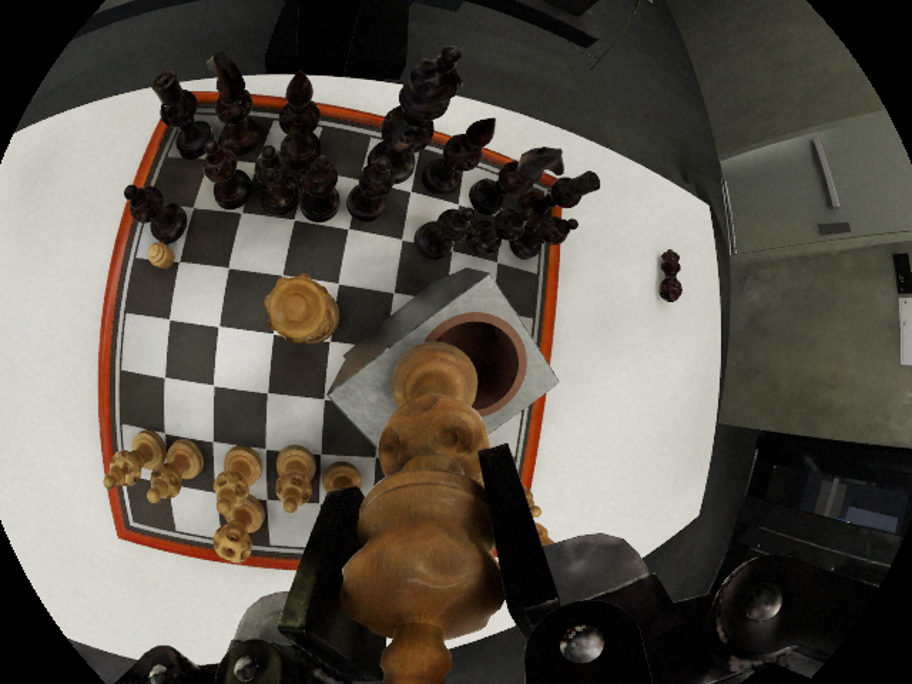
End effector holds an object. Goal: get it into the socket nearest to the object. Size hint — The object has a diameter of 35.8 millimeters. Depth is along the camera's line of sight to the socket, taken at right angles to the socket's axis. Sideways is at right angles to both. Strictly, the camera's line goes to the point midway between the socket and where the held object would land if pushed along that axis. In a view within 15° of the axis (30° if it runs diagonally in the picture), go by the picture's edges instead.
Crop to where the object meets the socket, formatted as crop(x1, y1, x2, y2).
crop(190, 200, 640, 650)
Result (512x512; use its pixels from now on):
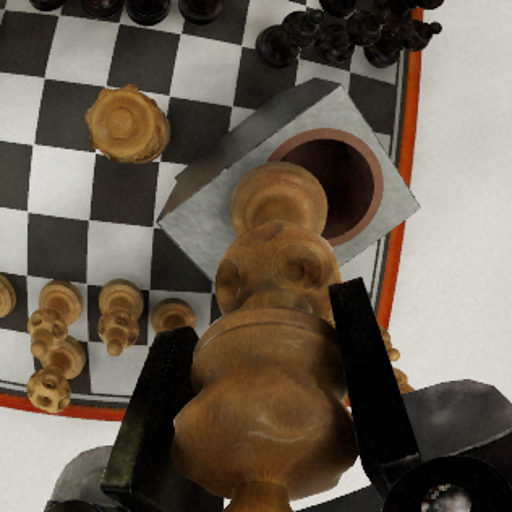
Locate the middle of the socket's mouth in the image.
(322, 191)
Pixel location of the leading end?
(278, 207)
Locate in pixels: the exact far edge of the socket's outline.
(339, 236)
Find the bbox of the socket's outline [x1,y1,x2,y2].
[268, 138, 374, 240]
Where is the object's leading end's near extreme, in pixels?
(260, 163)
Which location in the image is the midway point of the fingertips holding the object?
(271, 347)
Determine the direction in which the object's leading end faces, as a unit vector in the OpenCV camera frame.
[-0.07, -0.26, 0.96]
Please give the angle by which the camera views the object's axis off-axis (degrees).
22°
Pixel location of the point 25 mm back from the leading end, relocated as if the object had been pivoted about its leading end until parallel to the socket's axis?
(285, 236)
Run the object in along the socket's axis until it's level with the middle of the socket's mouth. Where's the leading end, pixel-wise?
(277, 204)
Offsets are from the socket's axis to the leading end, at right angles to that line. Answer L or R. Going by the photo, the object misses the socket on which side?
L
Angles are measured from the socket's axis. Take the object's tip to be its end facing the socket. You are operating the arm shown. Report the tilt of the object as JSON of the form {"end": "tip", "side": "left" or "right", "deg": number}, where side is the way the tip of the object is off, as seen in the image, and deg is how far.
{"end": "tip", "side": "right", "deg": 5}
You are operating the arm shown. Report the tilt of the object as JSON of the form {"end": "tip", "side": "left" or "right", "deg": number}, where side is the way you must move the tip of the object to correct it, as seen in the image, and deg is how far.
{"end": "tip", "side": "left", "deg": 5}
